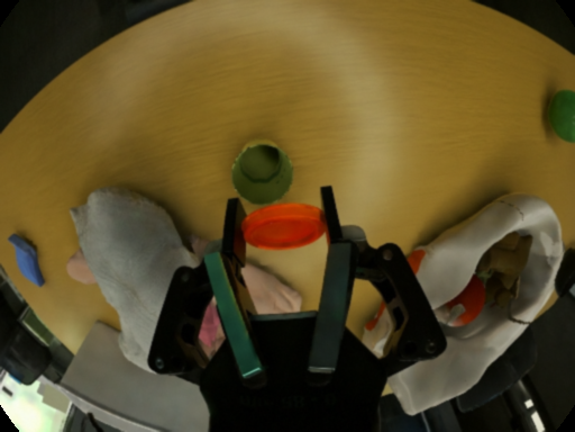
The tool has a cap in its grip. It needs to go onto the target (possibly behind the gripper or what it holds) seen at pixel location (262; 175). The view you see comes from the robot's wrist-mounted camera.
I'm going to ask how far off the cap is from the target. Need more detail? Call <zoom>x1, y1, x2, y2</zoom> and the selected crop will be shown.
<zoom>190, 130, 380, 320</zoom>
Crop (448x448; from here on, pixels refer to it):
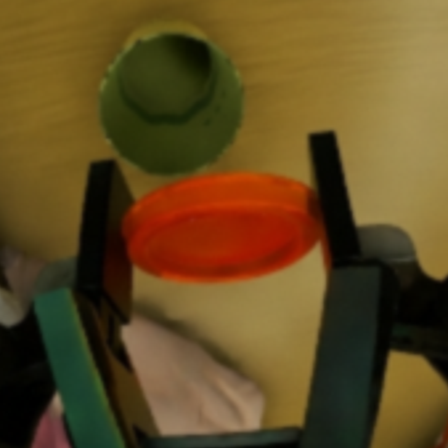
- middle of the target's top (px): (171, 107)
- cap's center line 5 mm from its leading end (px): (224, 241)
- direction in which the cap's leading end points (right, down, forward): [-0.10, -0.88, 0.46]

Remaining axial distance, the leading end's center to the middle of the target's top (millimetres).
Hard to tell at this size: probably 21 to 39 mm. A closer look would help.
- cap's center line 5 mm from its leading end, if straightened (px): (223, 233)
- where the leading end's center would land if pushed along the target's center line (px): (218, 167)

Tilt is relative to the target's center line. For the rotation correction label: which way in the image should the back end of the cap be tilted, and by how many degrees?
Left, 4°

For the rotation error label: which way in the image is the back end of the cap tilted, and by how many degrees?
Right, 4°

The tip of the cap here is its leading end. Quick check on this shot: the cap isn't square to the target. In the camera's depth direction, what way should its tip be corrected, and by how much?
Away from the camera, 35°

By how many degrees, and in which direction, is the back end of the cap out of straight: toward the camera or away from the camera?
35°, away from the camera

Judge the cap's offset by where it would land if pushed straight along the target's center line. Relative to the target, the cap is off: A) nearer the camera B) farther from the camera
B
